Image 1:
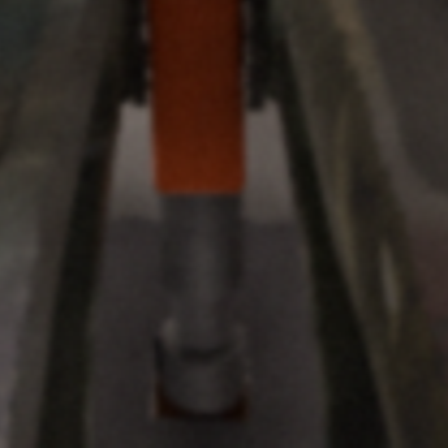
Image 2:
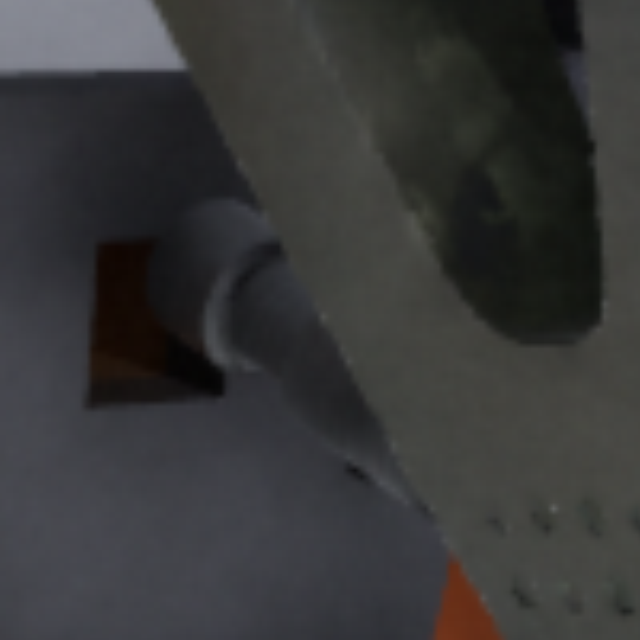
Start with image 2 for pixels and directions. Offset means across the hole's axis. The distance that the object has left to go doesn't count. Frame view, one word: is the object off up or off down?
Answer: up

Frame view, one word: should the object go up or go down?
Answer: down

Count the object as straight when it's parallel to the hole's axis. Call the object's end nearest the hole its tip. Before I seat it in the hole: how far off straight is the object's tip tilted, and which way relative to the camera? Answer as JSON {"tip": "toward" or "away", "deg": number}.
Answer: {"tip": "toward", "deg": 4.9}

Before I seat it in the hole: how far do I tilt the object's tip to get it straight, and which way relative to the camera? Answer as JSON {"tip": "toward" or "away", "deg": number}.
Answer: {"tip": "away", "deg": 4.9}

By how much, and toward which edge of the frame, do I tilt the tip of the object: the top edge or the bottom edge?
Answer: 10.6° toward the bottom edge

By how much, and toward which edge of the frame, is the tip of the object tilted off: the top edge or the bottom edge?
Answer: 10.6° toward the top edge

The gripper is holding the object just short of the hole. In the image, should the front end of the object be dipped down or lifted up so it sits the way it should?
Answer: down

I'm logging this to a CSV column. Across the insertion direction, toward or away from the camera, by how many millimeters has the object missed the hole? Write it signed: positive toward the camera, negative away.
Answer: 1.7

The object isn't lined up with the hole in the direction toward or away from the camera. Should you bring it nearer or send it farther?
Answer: Farther

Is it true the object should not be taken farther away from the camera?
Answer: No
